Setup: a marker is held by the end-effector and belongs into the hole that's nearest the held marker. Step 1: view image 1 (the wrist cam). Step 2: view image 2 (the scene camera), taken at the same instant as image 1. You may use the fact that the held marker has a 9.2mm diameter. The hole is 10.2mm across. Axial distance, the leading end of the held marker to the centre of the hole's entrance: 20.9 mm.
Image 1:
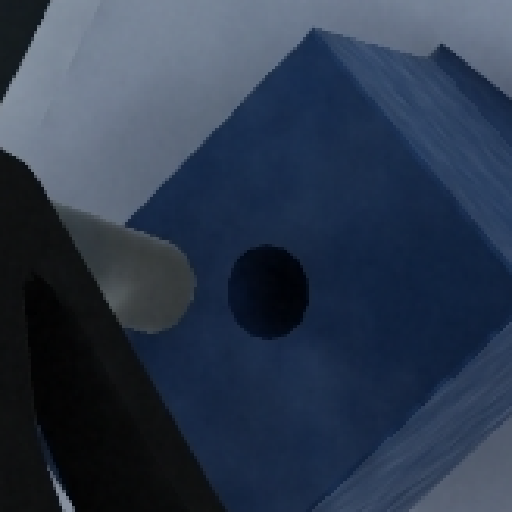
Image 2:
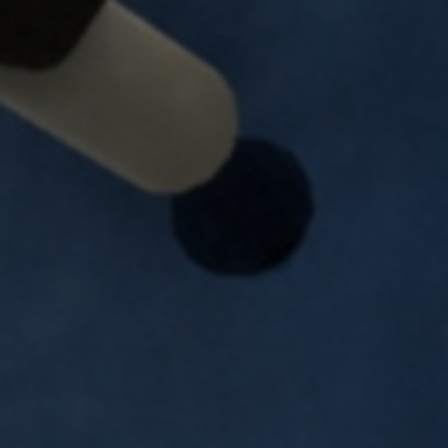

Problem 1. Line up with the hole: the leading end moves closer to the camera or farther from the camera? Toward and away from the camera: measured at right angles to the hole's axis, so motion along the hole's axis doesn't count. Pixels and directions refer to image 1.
Closer
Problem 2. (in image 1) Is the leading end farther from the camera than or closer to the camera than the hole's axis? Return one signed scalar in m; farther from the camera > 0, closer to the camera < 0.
0.0014
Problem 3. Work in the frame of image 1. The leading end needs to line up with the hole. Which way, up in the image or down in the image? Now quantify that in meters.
Down, 0.0005 m
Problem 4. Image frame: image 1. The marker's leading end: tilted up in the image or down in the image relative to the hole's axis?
Down
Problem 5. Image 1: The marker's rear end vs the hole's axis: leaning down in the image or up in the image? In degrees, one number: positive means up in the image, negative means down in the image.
8
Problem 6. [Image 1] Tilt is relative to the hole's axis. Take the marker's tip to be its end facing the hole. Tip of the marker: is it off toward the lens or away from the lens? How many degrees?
Away from the lens, 2°
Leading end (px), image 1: (158, 287)
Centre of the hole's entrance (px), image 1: (267, 291)
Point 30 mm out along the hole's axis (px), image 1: (121, 292)
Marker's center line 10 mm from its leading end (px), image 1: (108, 272)
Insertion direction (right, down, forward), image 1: [0.51, 0.22, 0.83]
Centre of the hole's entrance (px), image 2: (241, 207)
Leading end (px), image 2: (177, 129)
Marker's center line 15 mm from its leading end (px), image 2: (90, 72)
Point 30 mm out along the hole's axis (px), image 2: (134, 64)
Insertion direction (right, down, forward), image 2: [0.20, 0.33, 0.92]
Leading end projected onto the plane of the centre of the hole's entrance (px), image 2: (250, 225)
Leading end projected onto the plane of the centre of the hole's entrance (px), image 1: (256, 287)
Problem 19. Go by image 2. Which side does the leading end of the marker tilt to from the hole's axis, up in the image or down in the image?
Up
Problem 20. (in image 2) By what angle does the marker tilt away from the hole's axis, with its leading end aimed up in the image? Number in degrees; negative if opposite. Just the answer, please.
4
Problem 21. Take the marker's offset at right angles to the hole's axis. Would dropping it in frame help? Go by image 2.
No
